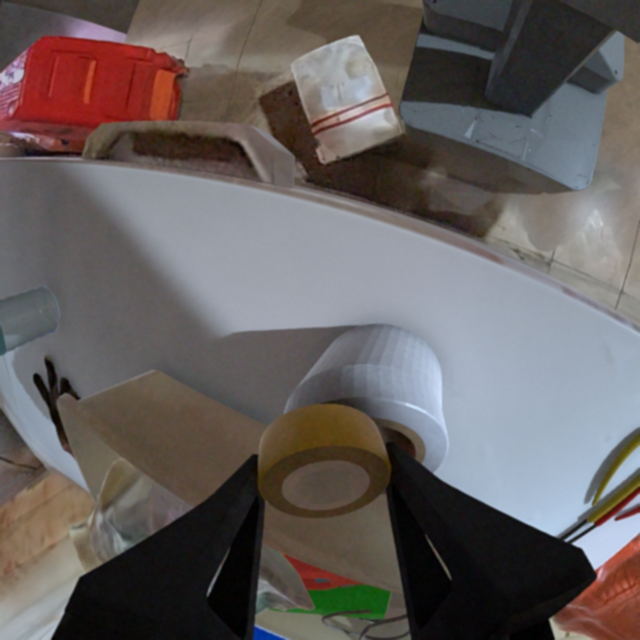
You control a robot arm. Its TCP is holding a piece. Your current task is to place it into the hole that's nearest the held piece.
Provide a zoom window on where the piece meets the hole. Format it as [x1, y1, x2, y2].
[140, 240, 470, 570]
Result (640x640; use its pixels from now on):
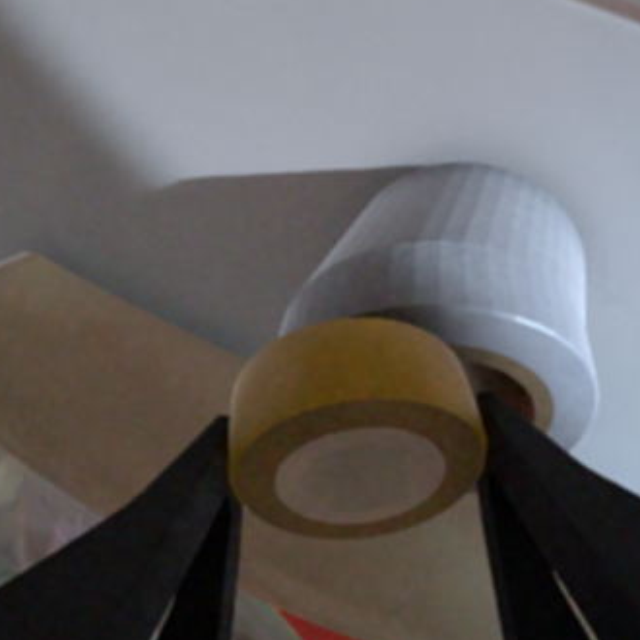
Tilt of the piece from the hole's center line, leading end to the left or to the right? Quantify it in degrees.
Left, 12°
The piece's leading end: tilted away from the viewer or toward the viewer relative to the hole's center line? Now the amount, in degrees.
Away, 6°
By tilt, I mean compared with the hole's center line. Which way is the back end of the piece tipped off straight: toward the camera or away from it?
The back end is tipped toward the camera.
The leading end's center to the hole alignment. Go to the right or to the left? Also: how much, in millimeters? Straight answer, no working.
Right, 16.4 mm
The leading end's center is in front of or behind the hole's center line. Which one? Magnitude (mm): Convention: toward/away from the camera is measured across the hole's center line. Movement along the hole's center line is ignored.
In front, 17.7 mm
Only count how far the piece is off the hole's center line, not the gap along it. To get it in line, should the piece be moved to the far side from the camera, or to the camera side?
To the far side from the camera, 17.7 mm.
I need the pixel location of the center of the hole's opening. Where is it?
(431, 422)
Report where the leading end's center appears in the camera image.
(349, 400)
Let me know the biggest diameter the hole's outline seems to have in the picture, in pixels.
207 px
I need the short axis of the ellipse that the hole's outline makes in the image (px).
115 px
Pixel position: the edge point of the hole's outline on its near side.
(441, 357)
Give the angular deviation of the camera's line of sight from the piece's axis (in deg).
48°
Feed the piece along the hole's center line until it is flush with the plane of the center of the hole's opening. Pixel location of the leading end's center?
(353, 367)
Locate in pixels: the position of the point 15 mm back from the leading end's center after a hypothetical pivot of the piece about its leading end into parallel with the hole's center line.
(340, 469)
